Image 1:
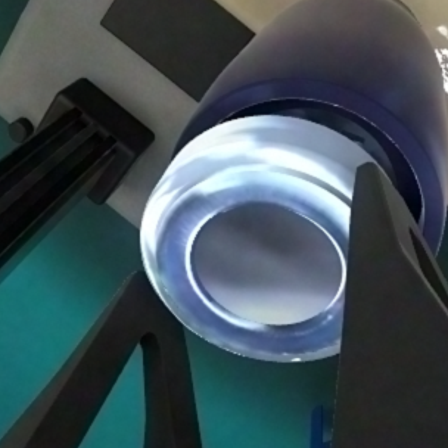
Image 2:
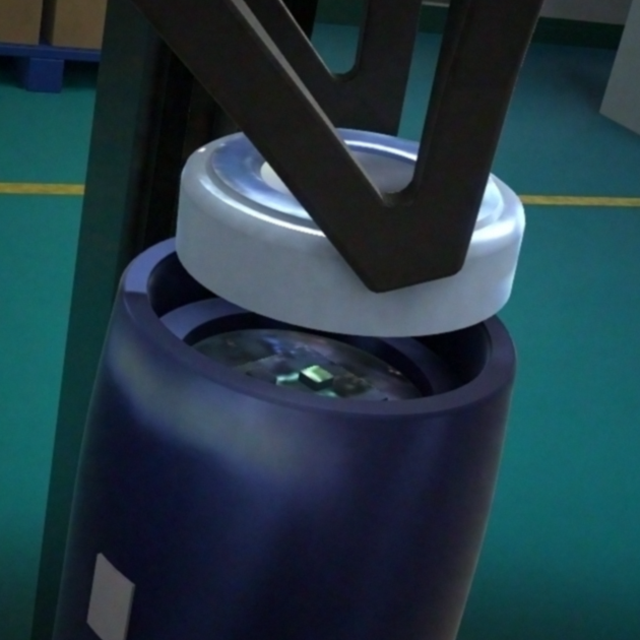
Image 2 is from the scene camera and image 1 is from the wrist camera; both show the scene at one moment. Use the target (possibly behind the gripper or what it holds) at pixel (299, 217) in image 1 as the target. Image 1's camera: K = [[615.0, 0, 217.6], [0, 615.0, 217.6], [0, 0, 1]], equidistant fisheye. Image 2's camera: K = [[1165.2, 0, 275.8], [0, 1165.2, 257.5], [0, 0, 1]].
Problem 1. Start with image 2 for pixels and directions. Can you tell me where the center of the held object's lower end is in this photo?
[343, 256]

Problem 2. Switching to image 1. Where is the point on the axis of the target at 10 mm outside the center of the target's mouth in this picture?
[292, 238]

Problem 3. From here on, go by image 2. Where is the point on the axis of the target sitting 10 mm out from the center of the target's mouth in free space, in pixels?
[331, 257]

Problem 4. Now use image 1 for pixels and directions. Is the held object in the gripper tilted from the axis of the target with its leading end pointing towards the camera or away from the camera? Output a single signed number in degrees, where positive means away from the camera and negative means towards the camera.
-2

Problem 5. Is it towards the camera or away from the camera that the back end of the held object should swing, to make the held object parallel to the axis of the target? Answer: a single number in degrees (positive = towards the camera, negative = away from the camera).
2

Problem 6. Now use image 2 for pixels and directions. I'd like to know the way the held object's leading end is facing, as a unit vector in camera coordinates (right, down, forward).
[-0.11, 0.91, 0.41]

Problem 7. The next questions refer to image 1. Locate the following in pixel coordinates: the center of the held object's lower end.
[277, 232]

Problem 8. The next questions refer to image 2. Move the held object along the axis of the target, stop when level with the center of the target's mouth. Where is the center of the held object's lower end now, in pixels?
[333, 303]

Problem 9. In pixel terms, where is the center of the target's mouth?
[320, 307]

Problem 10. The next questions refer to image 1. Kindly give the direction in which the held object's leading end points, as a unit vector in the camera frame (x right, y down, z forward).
[0.24, -0.54, 0.81]

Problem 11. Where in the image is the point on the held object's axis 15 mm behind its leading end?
[266, 270]

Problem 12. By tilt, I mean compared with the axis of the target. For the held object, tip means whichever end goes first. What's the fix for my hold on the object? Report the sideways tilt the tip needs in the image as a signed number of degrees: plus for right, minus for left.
3°

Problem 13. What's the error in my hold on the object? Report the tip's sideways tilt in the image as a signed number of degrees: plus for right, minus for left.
-3°

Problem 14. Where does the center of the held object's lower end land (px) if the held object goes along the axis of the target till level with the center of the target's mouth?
[285, 213]
